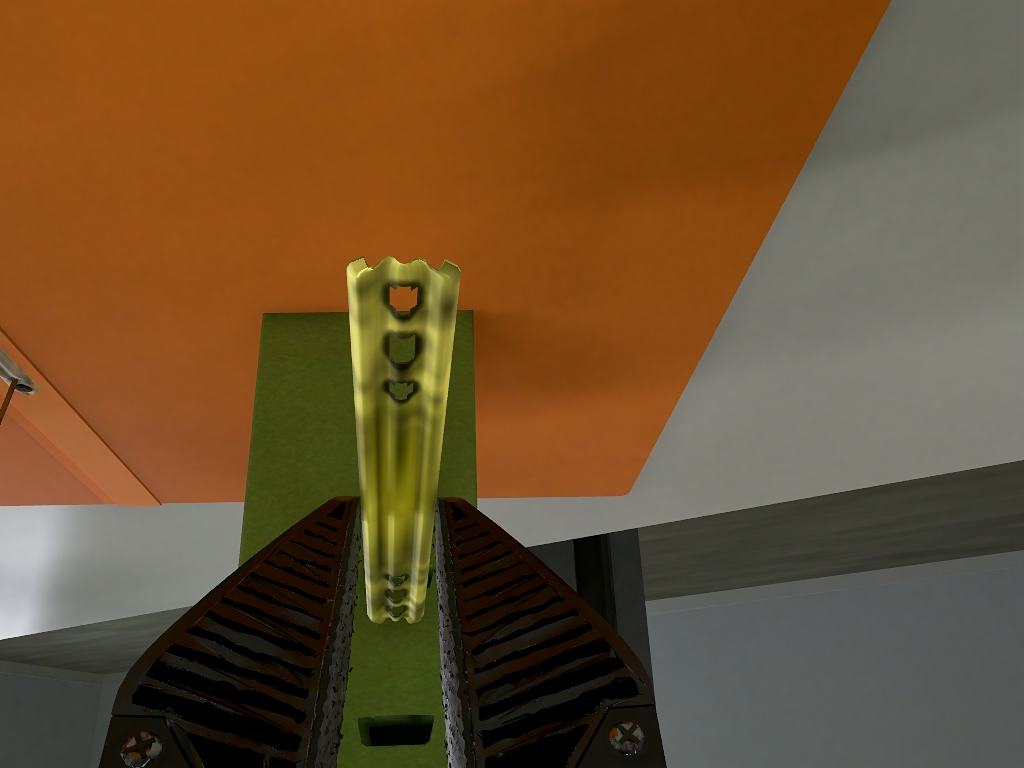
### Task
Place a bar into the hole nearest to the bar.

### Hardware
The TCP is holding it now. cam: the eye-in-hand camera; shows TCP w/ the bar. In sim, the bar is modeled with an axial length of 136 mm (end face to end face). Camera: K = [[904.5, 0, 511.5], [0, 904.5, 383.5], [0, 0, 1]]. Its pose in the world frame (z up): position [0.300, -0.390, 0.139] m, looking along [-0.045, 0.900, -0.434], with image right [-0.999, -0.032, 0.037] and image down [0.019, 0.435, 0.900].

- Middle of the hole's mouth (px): (398, 577)
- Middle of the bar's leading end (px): (395, 619)
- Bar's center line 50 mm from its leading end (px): (397, 542)
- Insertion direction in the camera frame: [-0.03, 0.43, 0.90]
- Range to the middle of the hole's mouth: 24.0 cm
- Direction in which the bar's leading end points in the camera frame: [-0.12, 0.53, 0.84]
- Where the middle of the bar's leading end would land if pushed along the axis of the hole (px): (398, 626)
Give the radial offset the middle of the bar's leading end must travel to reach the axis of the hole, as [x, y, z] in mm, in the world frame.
[0.2, 0.0, -12.5]
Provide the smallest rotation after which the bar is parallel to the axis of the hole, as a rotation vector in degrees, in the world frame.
[-6, 0, 5]
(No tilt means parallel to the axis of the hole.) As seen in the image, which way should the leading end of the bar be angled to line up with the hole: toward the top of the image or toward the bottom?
top
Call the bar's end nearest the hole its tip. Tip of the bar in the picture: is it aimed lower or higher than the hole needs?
lower
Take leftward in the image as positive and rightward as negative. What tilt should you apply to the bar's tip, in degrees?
-4.8°
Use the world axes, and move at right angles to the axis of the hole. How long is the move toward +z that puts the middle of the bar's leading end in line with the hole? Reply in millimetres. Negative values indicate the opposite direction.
-13
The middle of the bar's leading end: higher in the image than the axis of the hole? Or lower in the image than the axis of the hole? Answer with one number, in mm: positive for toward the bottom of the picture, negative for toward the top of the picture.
13
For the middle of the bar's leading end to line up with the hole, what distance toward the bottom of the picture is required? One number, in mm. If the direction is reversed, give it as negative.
-13
